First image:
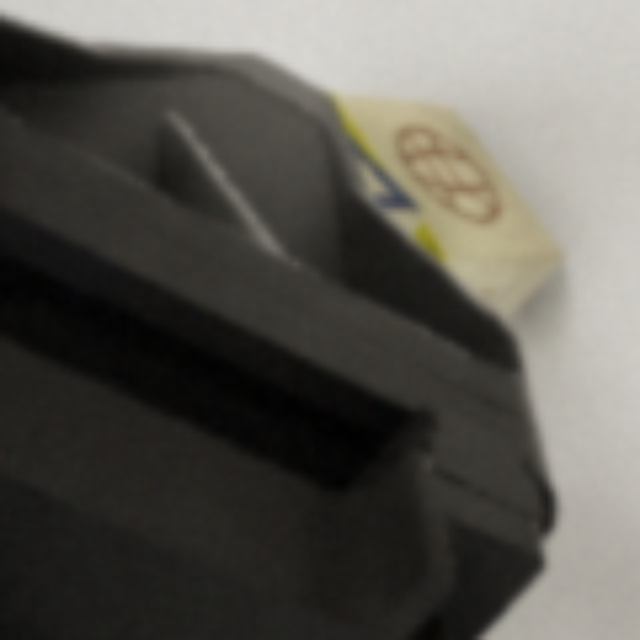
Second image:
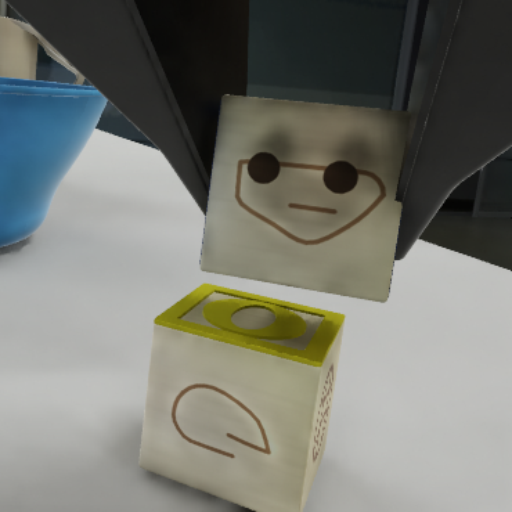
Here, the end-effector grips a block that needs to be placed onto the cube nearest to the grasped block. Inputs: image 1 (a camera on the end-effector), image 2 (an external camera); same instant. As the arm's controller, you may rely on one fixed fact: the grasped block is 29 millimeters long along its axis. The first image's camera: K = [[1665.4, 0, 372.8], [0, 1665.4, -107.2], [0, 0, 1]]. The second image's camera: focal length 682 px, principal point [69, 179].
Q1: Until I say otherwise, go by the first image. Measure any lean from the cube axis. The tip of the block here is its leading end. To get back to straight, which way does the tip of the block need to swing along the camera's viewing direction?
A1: Away from the camera
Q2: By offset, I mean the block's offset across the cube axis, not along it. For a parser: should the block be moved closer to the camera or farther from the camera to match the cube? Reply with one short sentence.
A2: It should be moved farther from the camera.
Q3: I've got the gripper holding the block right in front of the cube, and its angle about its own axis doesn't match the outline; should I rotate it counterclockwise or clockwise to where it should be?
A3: Rotate it 10° clockwise.
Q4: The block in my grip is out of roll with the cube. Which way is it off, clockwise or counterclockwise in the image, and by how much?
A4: Counterclockwise, by 10°.
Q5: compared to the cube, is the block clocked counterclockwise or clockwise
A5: counterclockwise
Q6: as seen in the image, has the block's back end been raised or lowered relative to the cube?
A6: it's been raised.
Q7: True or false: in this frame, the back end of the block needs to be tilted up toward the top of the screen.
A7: False
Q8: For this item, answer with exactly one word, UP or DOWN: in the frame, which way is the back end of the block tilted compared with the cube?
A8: UP
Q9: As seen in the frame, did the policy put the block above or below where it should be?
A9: Above
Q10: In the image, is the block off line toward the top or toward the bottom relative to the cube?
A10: Toward the top
